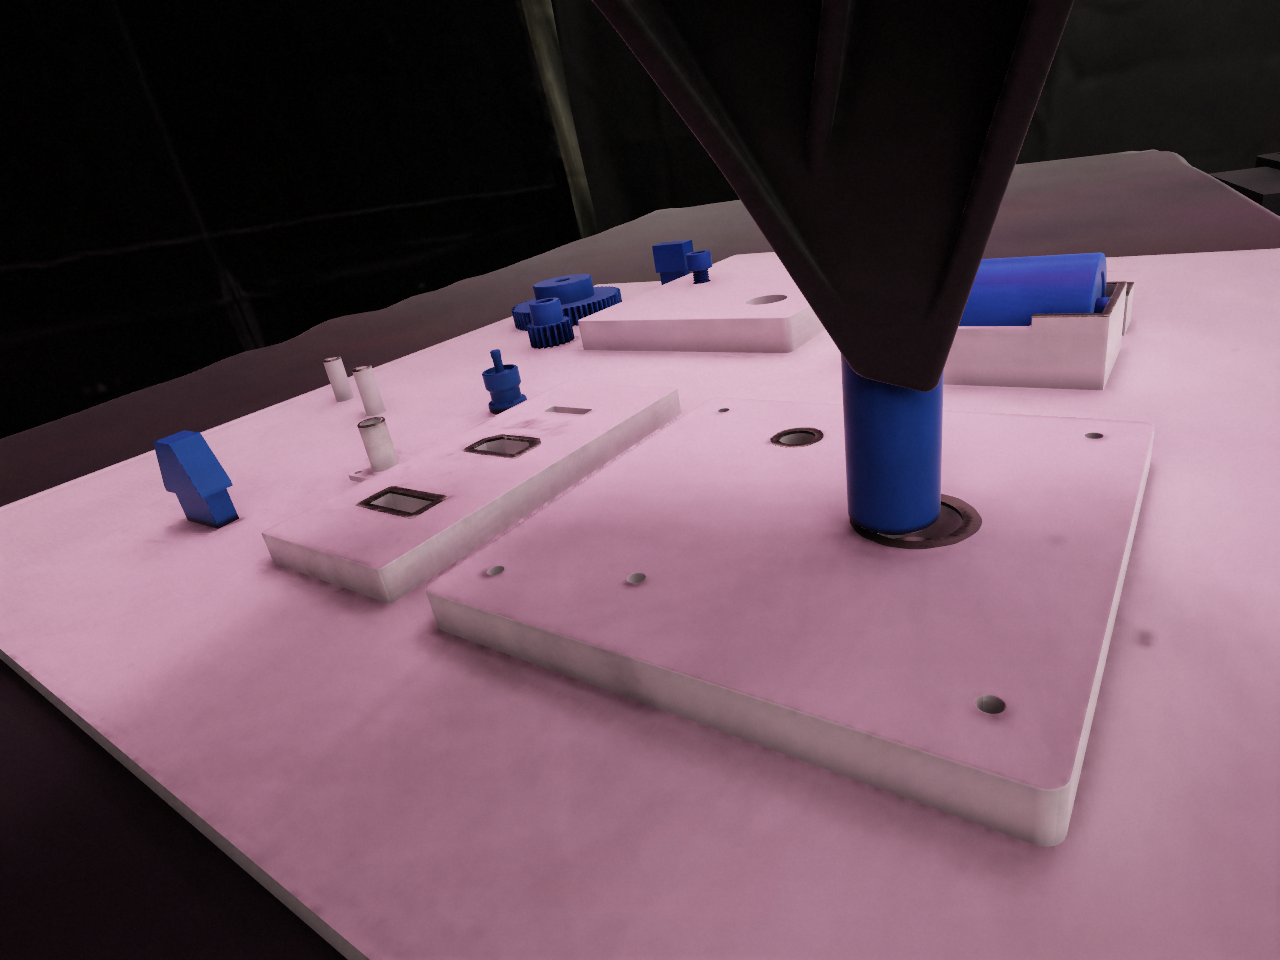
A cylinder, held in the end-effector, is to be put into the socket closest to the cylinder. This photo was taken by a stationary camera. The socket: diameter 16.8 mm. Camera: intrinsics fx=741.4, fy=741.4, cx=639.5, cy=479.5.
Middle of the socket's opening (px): [912, 518]
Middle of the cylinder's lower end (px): [893, 512]
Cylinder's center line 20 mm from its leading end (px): [892, 412]
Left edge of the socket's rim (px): [864, 518]
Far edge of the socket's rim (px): [911, 497]
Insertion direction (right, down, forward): [0.16, 0.90, 0.40]
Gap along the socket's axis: 2 mm
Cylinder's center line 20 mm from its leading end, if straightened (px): [890, 409]
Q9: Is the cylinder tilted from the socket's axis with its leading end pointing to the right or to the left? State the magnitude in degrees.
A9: Left, 1 deg
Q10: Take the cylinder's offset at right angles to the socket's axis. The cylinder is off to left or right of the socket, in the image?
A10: Left
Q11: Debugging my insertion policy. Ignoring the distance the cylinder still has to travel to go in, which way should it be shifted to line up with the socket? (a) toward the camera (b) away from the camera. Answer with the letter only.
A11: b
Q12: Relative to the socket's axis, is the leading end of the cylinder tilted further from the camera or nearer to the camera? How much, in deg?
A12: Further, 4 deg
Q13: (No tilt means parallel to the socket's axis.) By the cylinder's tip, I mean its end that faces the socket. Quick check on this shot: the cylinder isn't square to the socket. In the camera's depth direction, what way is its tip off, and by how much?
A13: Away from the camera, 4°
